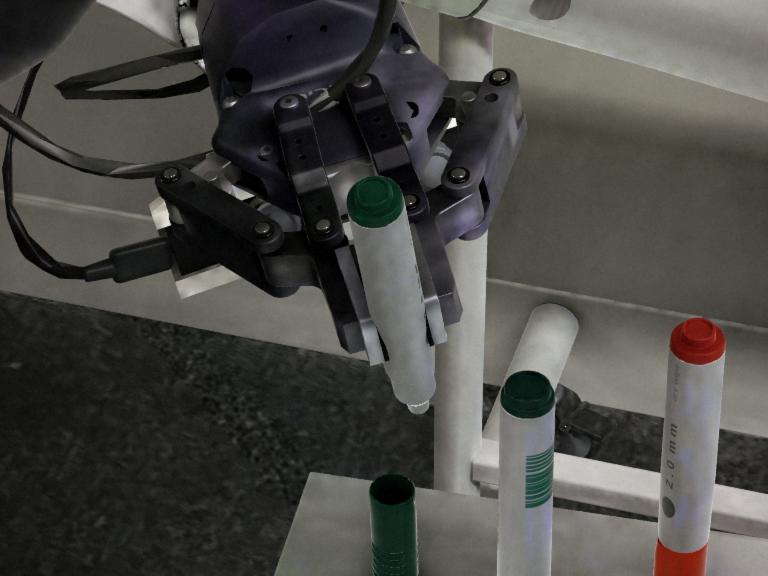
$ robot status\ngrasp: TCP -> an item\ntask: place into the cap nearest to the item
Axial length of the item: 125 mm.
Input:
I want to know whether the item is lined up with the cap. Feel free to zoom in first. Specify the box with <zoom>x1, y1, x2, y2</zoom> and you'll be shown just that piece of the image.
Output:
<zoom>300, 320, 550, 570</zoom>
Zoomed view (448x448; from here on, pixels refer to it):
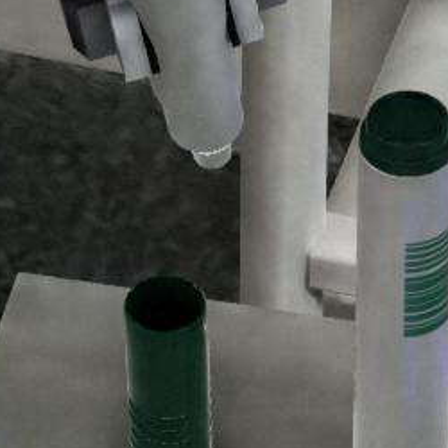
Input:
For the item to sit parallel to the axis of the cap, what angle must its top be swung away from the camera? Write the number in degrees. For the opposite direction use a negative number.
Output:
+14
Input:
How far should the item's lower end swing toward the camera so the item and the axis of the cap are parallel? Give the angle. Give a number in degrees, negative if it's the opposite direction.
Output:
+14
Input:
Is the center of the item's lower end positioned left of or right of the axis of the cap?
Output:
right
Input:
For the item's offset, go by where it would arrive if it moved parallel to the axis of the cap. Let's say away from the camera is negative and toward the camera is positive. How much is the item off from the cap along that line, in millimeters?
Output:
-2 mm
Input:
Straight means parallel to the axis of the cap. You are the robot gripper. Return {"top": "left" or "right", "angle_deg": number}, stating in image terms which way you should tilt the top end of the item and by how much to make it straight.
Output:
{"top": "right", "angle_deg": 6}
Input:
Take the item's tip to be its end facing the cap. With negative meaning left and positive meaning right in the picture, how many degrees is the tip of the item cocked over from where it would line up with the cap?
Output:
6°
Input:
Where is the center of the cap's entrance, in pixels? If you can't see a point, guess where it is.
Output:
(165, 304)
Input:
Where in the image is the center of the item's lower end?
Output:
(215, 164)
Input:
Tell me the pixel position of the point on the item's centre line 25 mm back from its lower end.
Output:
(200, 93)
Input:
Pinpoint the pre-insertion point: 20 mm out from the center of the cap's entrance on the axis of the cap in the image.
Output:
(164, 230)
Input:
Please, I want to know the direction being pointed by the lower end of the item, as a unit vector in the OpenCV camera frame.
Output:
[0.12, 0.56, 0.82]
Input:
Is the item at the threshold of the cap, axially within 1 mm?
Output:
no
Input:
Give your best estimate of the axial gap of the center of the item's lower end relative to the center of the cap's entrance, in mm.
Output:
36
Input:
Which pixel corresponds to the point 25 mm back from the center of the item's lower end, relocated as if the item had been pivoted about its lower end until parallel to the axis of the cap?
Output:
(215, 66)
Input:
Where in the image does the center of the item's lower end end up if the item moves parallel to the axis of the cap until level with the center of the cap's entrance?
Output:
(215, 297)
